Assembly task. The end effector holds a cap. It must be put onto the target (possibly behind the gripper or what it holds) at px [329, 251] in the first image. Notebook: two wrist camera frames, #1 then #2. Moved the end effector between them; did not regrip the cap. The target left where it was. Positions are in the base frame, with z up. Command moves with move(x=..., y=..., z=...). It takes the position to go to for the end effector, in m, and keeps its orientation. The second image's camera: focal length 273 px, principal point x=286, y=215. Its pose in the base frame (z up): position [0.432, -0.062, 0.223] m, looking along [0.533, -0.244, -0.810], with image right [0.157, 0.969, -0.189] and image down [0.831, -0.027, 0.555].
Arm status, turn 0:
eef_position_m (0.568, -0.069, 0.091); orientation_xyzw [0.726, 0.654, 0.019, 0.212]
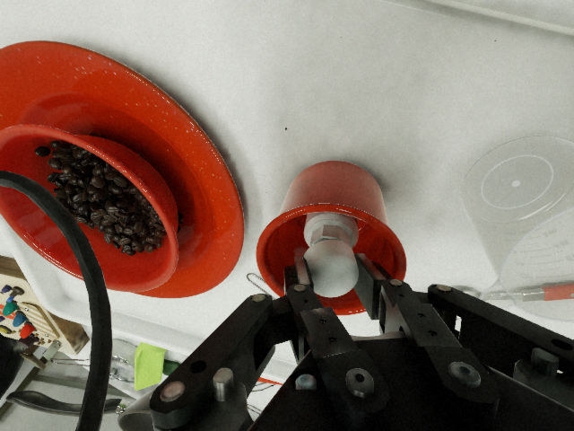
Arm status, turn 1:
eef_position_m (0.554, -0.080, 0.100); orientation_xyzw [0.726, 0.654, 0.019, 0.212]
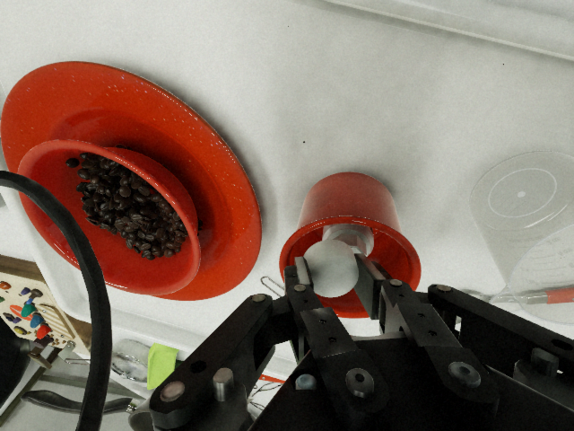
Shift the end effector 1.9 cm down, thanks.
move(x=0.554, y=-0.080, z=0.081)
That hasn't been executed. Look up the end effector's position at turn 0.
(0.568, -0.069, 0.091)
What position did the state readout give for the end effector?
(0.554, -0.080, 0.100)
